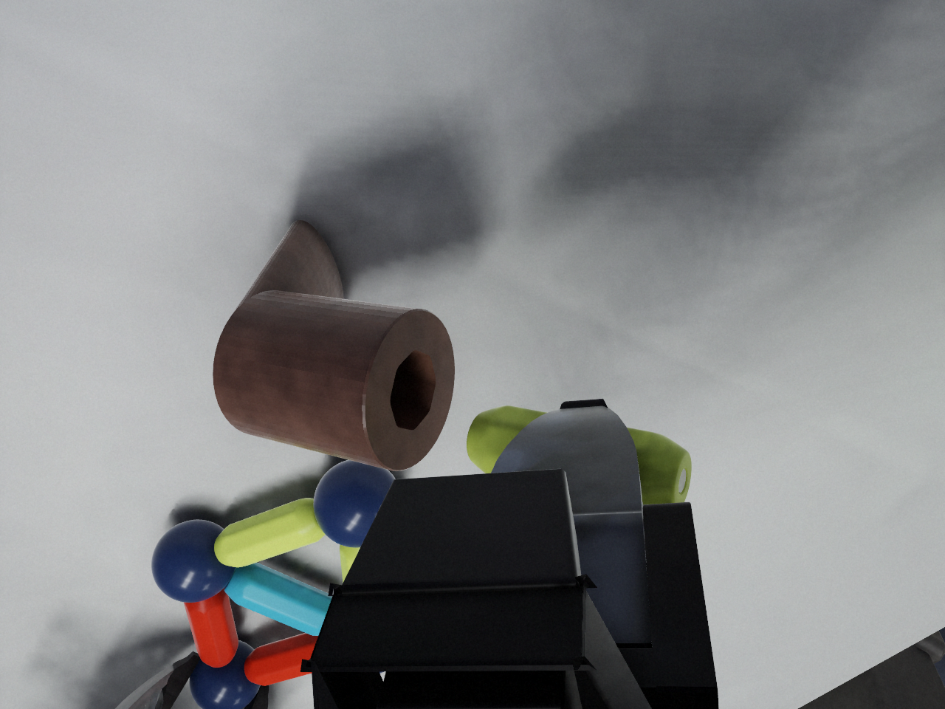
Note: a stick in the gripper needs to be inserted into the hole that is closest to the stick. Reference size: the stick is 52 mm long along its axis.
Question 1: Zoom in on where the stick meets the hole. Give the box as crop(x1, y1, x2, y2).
crop(140, 199, 650, 709)
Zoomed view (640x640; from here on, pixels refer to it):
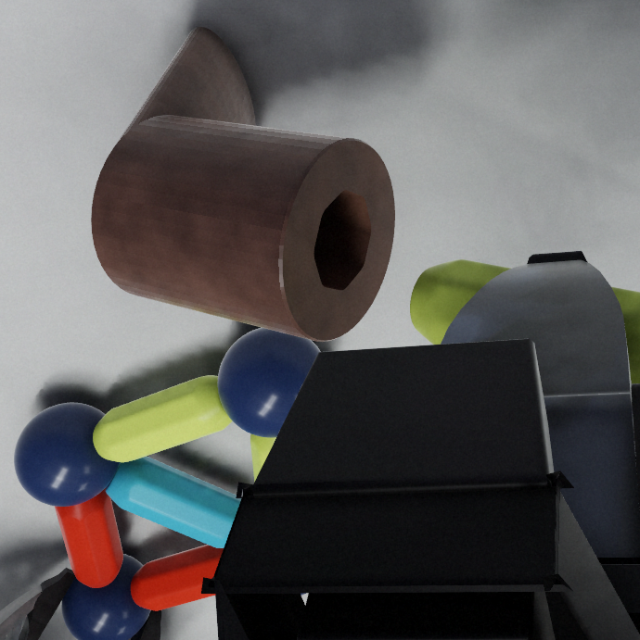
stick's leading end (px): [426, 299]
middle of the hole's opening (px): [344, 240]
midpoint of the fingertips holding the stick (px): [532, 317]
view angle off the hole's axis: 58°
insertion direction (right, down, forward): [-0.87, -0.14, 0.47]
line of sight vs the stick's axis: 60°
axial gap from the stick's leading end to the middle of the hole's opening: 18.6 mm
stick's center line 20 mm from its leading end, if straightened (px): [518, 318]
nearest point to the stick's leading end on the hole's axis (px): [422, 255]
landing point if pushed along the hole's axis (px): [349, 282]
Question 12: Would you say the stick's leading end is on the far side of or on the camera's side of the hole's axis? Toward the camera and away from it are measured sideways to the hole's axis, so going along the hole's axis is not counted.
far side
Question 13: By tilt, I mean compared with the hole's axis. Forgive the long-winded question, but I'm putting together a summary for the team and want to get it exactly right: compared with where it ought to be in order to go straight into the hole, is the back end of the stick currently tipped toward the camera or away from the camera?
Toward
